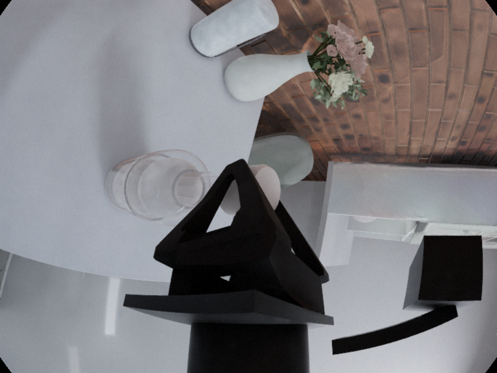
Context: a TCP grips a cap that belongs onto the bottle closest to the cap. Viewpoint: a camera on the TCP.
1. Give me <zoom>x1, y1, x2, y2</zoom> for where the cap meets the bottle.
<zoom>190, 140, 320, 270</zoom>
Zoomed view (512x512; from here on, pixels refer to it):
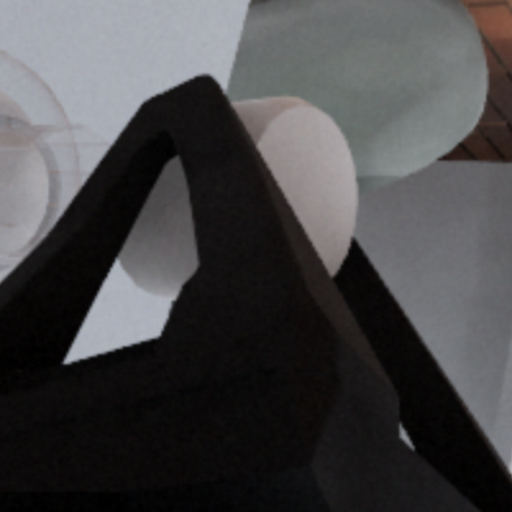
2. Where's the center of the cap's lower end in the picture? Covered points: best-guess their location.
[180, 204]
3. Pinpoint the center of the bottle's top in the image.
[71, 198]
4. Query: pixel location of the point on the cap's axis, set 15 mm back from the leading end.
[241, 203]
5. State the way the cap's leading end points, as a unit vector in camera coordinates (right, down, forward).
[-0.77, 0.03, 0.64]
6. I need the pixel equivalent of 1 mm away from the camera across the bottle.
3.6
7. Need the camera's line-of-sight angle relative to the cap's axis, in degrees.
47
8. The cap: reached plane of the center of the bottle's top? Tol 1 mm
No
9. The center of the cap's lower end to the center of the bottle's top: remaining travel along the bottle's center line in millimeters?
27.4 mm
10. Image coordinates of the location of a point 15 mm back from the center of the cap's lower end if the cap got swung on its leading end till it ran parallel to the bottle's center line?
[242, 208]
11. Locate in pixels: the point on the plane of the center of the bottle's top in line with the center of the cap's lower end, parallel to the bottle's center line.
[85, 197]
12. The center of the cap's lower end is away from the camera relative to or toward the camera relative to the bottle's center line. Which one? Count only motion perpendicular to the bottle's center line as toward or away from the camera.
Away
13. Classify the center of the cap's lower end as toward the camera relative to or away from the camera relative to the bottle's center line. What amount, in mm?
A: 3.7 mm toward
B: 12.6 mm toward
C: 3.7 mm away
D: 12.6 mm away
C
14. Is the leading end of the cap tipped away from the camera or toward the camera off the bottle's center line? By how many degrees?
1° away
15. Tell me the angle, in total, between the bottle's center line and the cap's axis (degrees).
4
